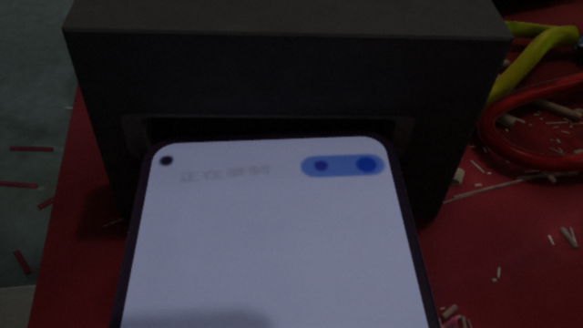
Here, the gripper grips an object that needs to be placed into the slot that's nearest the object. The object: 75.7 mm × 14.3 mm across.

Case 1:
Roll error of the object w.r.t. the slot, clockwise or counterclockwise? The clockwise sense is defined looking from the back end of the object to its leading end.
Counterclockwise
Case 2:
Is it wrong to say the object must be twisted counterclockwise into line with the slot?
Yes
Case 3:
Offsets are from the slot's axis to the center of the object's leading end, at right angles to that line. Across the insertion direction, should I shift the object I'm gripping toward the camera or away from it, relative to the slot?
I should shift it toward the camera.
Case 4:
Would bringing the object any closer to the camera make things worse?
No
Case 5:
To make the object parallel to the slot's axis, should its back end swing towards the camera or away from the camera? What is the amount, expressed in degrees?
1° towards
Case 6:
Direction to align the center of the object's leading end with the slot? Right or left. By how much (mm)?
0.1 mm right
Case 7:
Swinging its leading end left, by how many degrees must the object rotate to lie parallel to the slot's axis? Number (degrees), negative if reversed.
0
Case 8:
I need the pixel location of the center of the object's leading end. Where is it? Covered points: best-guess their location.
(270, 146)
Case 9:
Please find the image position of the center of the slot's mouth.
(270, 138)
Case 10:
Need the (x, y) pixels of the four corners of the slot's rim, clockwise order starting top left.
(139, 117), (397, 119), (386, 157), (148, 156)
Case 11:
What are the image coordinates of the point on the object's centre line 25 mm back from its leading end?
(271, 209)
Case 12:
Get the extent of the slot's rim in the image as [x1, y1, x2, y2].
[139, 117, 397, 157]
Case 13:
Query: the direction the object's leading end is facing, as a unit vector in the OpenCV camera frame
[-0.05, -0.74, 0.68]
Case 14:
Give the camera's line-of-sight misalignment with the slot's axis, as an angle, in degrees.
44
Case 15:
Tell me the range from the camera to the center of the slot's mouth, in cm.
16.2 cm
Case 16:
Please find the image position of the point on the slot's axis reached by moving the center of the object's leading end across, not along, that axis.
(270, 141)
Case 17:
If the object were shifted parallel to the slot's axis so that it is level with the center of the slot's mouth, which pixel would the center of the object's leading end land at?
(270, 143)
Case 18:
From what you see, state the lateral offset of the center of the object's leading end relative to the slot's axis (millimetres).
2.2
